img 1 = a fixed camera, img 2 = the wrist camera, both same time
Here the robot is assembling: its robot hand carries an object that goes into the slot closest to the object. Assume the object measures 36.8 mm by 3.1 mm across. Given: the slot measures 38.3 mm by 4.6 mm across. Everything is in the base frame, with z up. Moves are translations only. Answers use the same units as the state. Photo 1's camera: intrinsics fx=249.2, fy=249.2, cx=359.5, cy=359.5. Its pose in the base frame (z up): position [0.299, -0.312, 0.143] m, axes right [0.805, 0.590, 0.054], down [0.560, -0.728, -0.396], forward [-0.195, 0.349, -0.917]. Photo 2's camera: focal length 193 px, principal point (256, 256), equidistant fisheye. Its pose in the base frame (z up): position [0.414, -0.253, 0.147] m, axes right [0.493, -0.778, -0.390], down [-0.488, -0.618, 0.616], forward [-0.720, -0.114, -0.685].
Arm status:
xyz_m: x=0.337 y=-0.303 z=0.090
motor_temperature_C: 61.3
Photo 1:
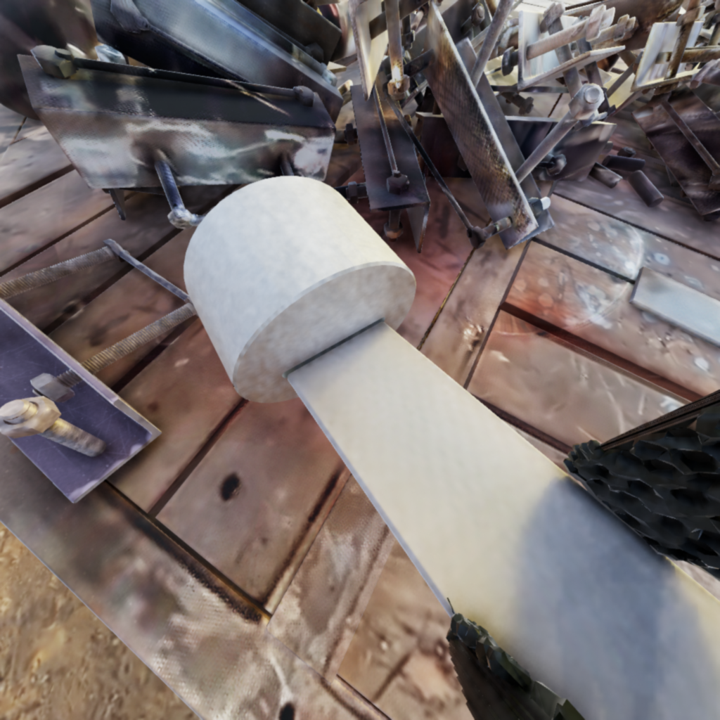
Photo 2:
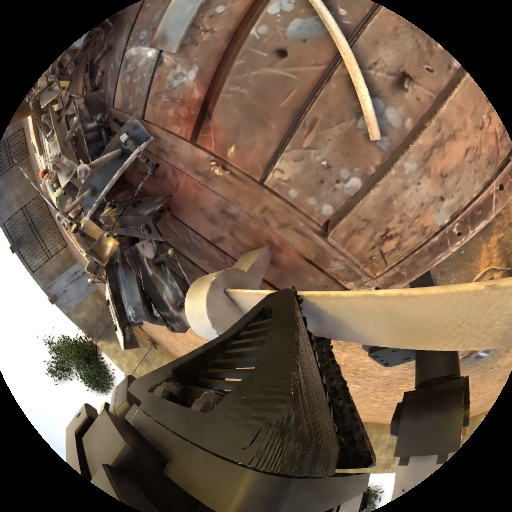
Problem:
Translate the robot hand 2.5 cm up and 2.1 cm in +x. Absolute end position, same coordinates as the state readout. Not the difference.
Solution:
x=0.358 y=-0.303 z=0.115
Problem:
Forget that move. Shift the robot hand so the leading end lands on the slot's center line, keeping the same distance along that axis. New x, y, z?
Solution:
x=0.337 y=-0.303 z=0.089
